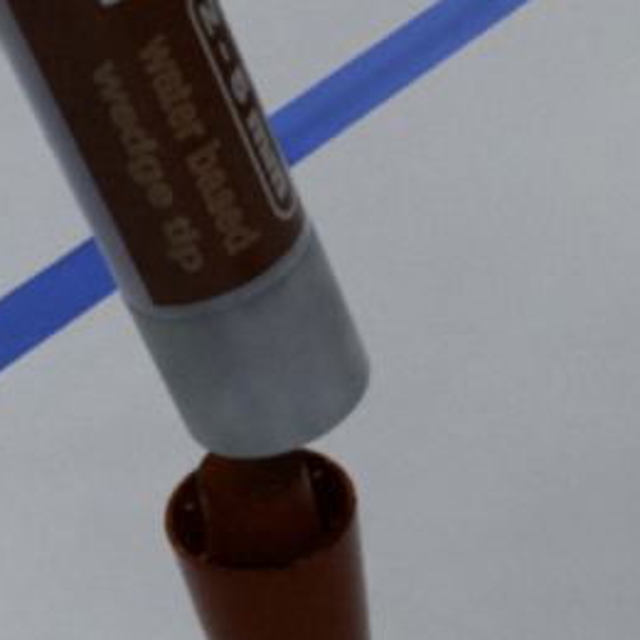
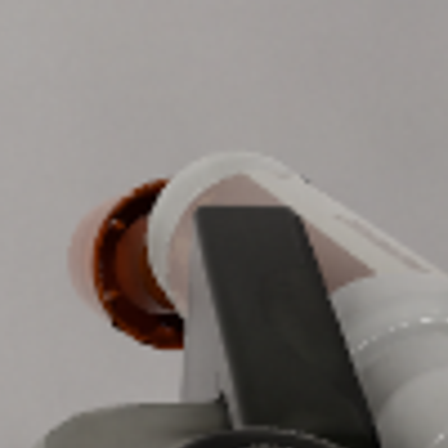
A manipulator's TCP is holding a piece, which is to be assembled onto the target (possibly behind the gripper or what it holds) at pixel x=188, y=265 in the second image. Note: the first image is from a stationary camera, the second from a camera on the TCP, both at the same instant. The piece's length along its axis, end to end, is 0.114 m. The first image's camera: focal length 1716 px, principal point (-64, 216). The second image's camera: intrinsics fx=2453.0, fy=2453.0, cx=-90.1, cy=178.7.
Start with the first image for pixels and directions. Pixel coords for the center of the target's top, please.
(248, 463)

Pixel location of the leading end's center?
(277, 392)

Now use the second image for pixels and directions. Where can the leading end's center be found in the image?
(234, 238)

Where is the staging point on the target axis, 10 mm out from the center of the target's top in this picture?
(212, 267)

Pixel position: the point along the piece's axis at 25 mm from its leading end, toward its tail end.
(272, 275)

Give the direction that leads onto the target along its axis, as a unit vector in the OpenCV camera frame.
[-0.12, 0.01, 0.99]

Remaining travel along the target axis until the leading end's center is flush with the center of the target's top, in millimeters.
8 mm

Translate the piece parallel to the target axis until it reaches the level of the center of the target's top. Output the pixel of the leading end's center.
(215, 237)

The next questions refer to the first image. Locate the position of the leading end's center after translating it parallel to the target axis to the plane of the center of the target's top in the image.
(291, 457)

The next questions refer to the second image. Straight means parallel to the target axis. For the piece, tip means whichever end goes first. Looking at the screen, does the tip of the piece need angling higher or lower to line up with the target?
Lower

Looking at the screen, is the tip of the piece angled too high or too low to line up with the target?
Too high

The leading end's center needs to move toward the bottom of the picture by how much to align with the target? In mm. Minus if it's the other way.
3

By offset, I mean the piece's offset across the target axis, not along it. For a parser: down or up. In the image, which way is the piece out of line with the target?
up

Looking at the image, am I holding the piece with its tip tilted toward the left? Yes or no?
No
